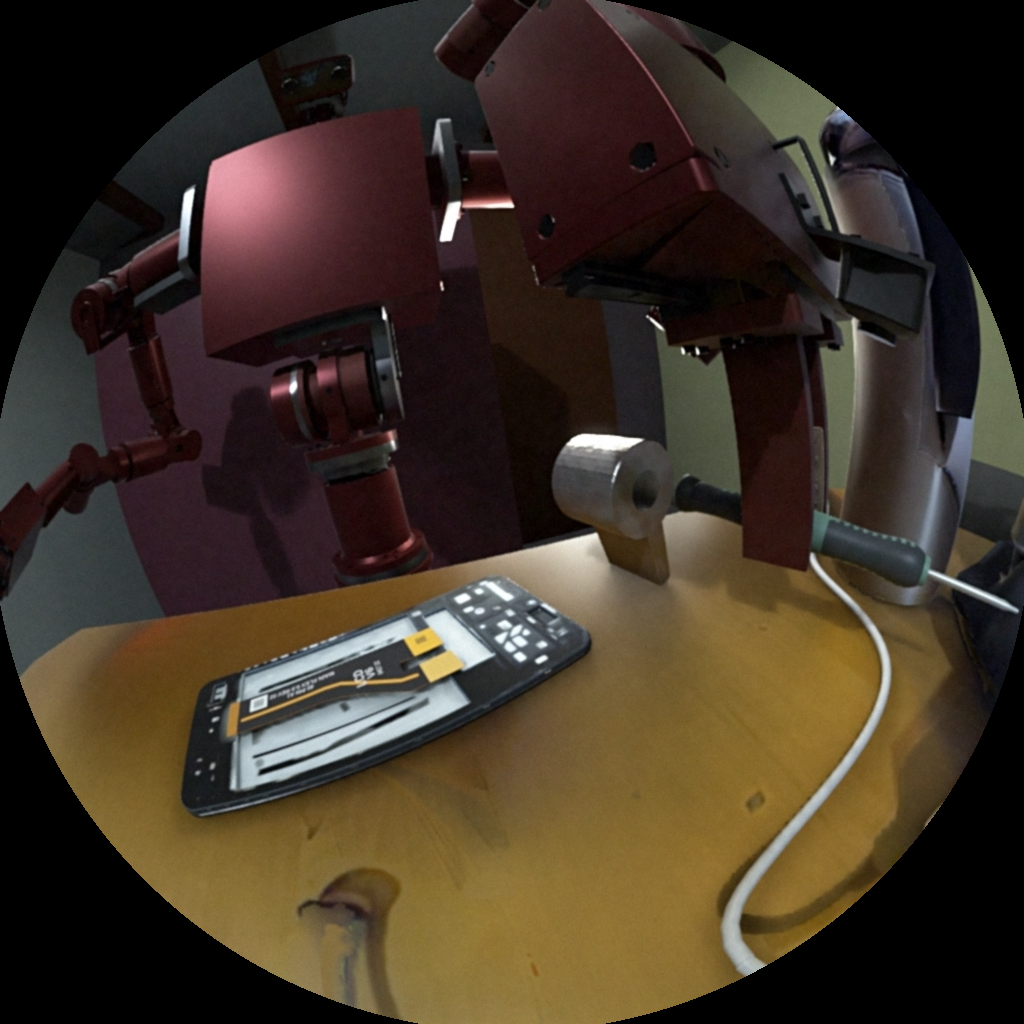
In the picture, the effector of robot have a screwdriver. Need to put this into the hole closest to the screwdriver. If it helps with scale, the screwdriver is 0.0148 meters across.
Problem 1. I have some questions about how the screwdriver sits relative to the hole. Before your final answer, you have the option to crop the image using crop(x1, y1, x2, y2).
crop(610, 400, 760, 550)
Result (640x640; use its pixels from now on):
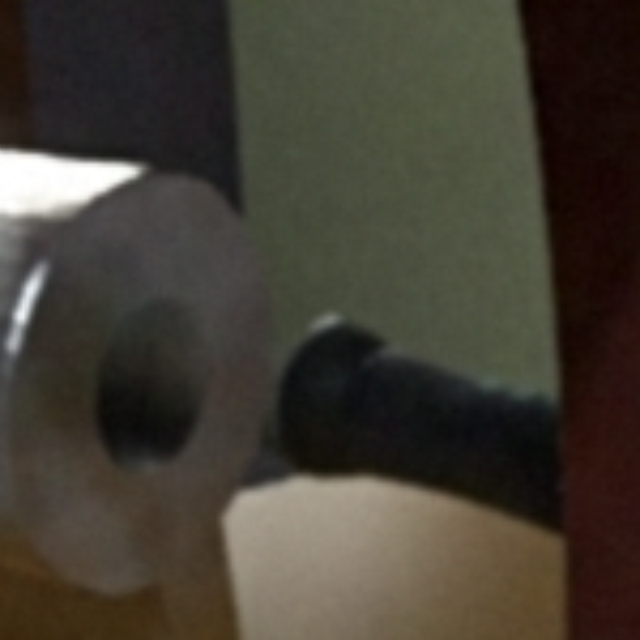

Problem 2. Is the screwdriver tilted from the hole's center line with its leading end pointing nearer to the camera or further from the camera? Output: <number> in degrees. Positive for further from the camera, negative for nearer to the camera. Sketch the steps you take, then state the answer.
If it were straight, the screwdriver would be seen about 58° from end-on
It's seen about 59° from end-on
Its rear end leans 59 - 58 = 1° further from the camera, so its leading end points nearer to the camera
Final answer: -1

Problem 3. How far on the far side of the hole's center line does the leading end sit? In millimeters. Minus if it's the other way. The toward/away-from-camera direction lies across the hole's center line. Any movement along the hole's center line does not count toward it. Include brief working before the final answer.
Leading end at (304, 391), hole at (154, 387)
Gap along the axis ≈ 9.4 mm
Pushed straight in, it lands at (225, 374)
Its miss has a component of 67.2 px further from the camera
Scale that way ≈ 6.2 px/mm
Offset = 67.2 / 6.2 = 10.8 mm
Final answer: 10.8

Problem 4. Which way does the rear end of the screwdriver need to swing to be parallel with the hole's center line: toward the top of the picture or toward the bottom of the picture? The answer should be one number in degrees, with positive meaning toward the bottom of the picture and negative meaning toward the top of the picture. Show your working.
Leading end at (304, 391)
20 mm back along its center line: (489, 444)
If it were straight, that would be at (490, 434)
The difference has a component of 10.4 px toward the bottom of the picture
At about 11.83 px/mm, that's 10.4 / 11.83 = 0.9 mm
Its rear end leans asin(0.9 / 20) = 3° that way, so its leading end points toward the top of the picture
Final answer: -3
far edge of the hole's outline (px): (204, 398)
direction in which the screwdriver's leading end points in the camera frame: [-0.50, -0.26, 0.83]
